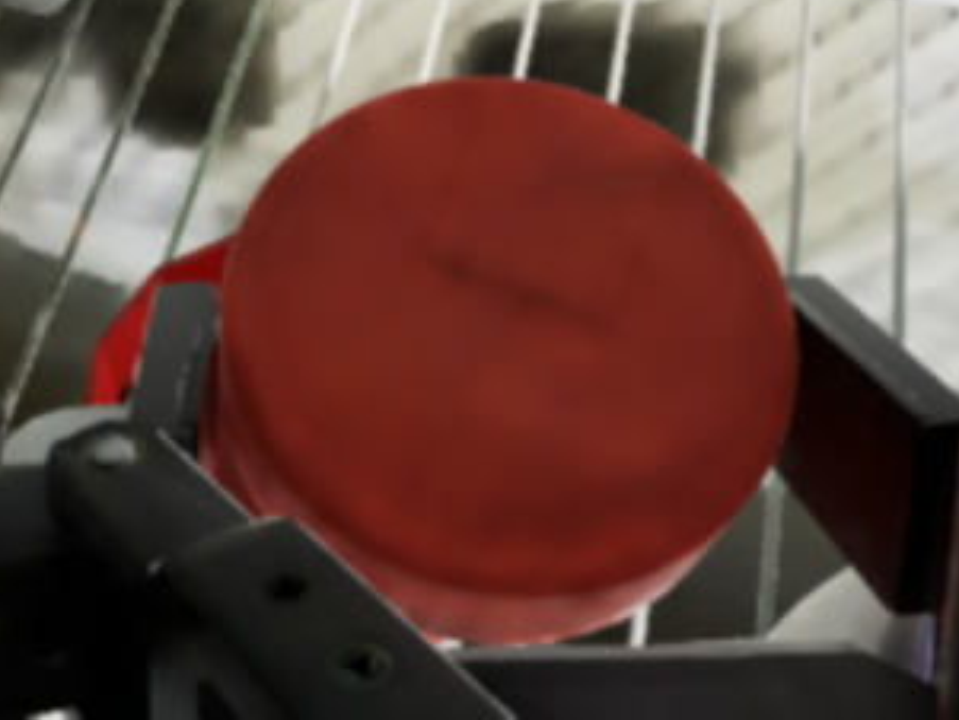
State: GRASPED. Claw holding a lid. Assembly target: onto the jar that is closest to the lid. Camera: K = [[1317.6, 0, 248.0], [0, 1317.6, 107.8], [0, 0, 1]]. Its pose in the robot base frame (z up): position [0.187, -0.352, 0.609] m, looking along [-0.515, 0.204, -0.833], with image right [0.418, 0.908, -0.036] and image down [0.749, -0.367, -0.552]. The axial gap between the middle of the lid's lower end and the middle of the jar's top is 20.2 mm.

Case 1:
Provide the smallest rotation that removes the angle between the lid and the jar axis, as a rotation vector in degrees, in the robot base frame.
[0, 0, 0]
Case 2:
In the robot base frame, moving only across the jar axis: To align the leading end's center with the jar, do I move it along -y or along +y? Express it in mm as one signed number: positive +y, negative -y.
-20.5
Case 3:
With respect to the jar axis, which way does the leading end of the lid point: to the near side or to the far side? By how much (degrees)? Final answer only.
0°
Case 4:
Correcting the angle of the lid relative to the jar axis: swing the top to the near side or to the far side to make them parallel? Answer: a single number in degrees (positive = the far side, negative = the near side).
0
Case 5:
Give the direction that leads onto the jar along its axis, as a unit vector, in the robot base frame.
[0.00, 0.00, -1.00]
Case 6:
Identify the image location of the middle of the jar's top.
(283, 406)
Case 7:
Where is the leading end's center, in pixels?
(479, 378)
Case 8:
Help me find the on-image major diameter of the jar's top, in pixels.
411
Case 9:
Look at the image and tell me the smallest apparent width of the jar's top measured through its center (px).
391
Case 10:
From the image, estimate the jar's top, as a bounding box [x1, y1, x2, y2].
[81, 226, 488, 618]
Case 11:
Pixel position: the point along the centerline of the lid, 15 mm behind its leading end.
(495, 328)
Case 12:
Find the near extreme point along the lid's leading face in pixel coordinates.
(459, 649)
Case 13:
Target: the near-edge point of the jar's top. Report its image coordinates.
(249, 620)
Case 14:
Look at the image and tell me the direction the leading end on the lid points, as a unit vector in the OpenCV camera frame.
[0.03, 0.55, 0.83]
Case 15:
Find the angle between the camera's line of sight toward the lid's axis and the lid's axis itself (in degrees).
23
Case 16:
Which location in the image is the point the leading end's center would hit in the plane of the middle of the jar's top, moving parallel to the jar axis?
(463, 434)
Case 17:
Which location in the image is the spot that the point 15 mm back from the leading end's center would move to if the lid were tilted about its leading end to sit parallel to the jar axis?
(494, 328)
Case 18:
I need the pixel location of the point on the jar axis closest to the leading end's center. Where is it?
(281, 348)
